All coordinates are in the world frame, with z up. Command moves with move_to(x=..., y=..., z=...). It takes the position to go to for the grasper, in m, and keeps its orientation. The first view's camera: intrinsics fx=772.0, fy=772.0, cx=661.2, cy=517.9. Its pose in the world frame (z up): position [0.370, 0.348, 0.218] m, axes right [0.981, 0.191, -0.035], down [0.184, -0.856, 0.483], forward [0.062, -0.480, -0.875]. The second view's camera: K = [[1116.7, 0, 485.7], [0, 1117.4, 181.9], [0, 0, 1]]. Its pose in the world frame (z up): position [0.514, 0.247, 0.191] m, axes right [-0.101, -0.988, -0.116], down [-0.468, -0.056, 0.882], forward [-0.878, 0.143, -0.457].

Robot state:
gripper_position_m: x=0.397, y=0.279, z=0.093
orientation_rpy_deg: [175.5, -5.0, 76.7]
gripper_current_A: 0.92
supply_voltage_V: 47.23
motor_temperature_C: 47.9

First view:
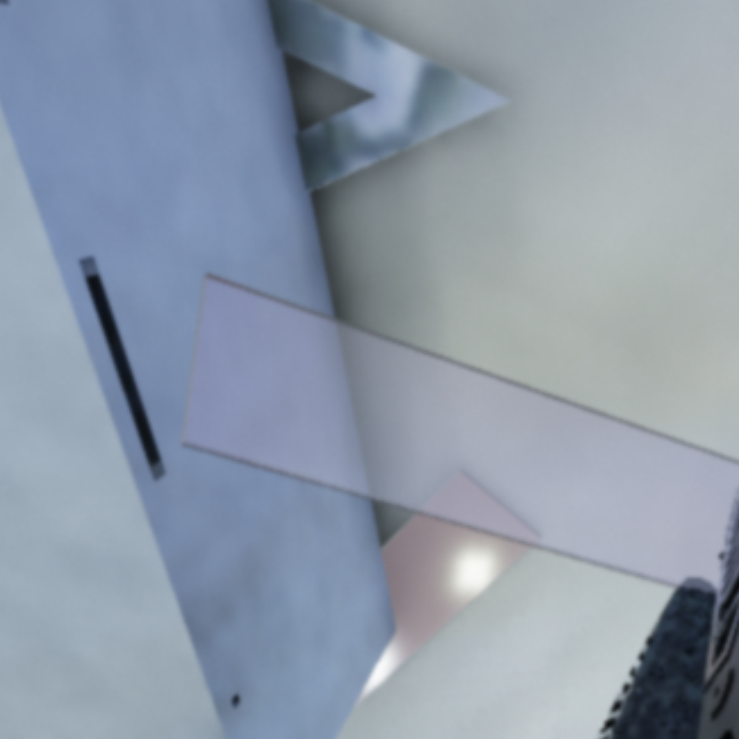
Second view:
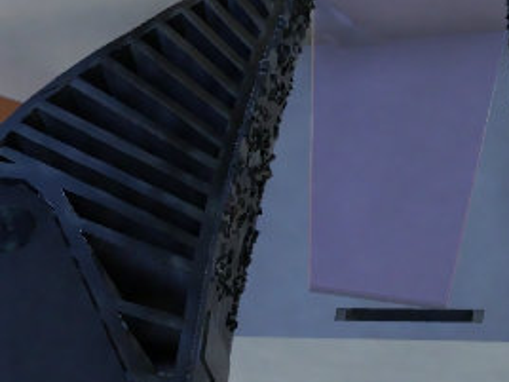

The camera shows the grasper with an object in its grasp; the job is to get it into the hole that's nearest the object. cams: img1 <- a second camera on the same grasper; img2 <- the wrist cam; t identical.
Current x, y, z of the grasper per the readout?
x=0.397, y=0.279, z=0.093
